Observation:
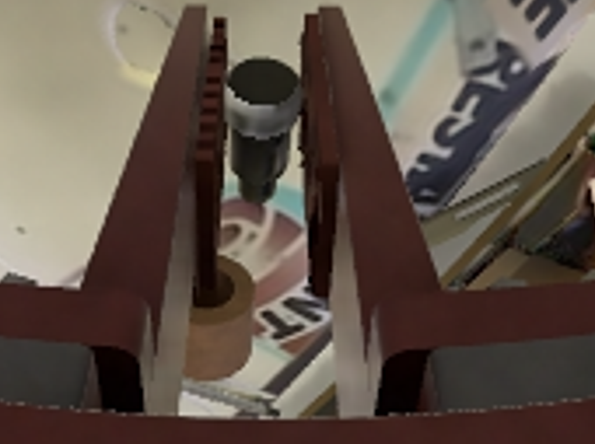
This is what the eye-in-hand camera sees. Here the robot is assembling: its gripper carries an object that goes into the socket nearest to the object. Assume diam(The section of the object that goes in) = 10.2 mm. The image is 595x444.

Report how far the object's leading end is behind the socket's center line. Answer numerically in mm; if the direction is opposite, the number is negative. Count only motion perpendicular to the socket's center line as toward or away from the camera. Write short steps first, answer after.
Leading end at x=257, y=188, socket at x=206, y=287
Gap along the axis ≈ 41.4 mm
Pushed straight in, it lands at x=249, y=328
Its miss has a component of 39.9 px toward the viewer
Scale that way ≈ 3.53 px/mm
Offset = 39.9 / 3.53 = 11.3 mm
Answer: -11.3
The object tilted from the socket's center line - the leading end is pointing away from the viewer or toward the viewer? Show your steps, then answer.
Leading end at x=257, y=188
20 mm back along its center line: x=261, y=114
If it were straight, that would be at x=261, y=100
The difference has a component of 13.1 px toward the viewer
At about 3.74 px/mm, that's 13.1 / 3.74 = 3.5 mm
Its tail end leans asin(3.5 / 20) = 10° that way, so its leading end points away from the viewer
Answer: away
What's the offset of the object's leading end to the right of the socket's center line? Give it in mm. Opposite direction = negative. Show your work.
Leading end at x=257, y=188, socket at x=206, y=287
Gap along the axis ≈ 41.4 mm
Pushed straight in, it lands at x=249, y=328
Its miss has a component of 43.9 px to the right
Scale that way ≈ 4.67 px/mm
Offset = 43.9 / 4.67 = 9.4 mm
Answer: 9.4
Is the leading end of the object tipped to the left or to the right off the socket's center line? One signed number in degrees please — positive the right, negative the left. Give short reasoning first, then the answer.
Leading end at x=257, y=188
20 mm back along its center line: x=261, y=114
If it were straight, that would be at x=261, y=100
The difference has a component of 0.5 px to the left
At about 6.17 px/mm, that's 0.5 / 6.17 = 0.1 mm
Its tail end leans asin(0.1 / 20) = 0° that way
Answer: 0
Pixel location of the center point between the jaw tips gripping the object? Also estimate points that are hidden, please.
x=262, y=70
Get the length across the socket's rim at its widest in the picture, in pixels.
57
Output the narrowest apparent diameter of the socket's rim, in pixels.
42
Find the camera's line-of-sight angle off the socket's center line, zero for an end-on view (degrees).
40
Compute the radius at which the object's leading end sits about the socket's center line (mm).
14.7
